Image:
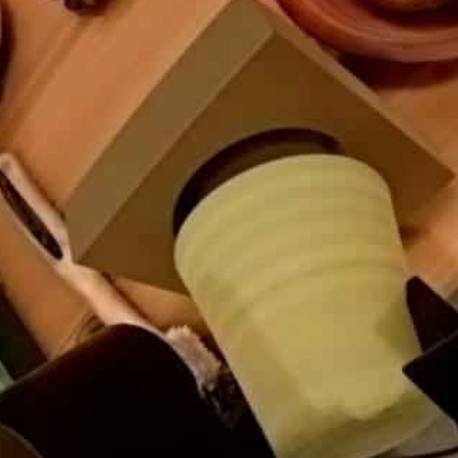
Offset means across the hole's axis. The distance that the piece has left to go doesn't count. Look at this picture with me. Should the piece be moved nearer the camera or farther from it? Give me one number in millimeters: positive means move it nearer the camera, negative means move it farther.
-20.6 mm

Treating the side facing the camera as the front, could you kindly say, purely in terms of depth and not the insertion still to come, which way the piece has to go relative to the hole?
Toward the back

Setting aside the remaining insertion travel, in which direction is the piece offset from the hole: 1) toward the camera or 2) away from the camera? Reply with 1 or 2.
1

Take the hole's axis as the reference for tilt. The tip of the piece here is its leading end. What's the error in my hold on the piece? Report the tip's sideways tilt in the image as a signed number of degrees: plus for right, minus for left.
5°

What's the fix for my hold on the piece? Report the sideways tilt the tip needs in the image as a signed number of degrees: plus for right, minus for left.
-5°

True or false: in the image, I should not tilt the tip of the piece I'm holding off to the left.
False
